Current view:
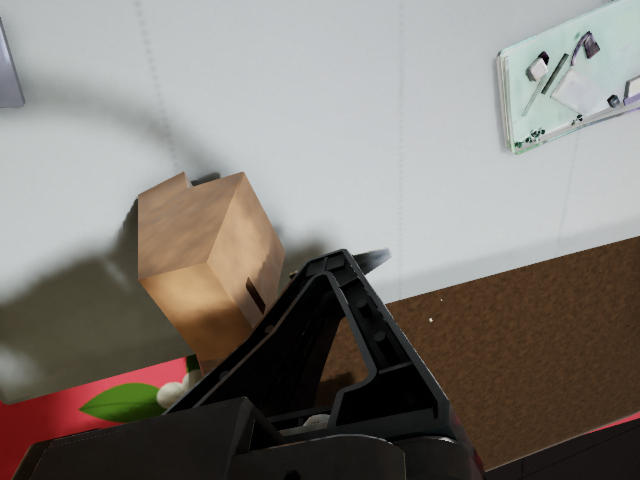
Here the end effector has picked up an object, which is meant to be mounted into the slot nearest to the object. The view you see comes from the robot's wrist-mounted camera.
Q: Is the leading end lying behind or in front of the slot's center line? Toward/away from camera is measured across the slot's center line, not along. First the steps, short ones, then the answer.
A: Leading end at (295, 285), slot at (255, 296)
Gap along the axis ≈ 13.4 mm
Pushed straight in, it lands at (257, 293)
Its miss has a component of 2.0 px away from the viewer
Scale that way ≈ 1.31 px/mm
Offset = 2.0 / 1.31 = 1.5 mm
So: Behind

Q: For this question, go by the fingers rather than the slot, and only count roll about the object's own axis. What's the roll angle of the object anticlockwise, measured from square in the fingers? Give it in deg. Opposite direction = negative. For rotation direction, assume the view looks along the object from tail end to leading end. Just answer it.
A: 1

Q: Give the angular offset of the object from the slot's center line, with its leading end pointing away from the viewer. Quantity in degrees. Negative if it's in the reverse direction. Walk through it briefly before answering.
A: If it were straight, the object would be seen about 70° from end-on
It's seen about 70° from end-on
Its tail end leans 70 - 70 = 0°
So: 0
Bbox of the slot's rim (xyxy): [245, 276, 265, 316]
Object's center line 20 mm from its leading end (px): (354, 265)
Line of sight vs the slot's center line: 65°
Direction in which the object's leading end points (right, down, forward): [-0.91, 0.32, 0.27]
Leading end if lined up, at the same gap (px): (294, 287)
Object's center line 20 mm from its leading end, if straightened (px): (356, 271)
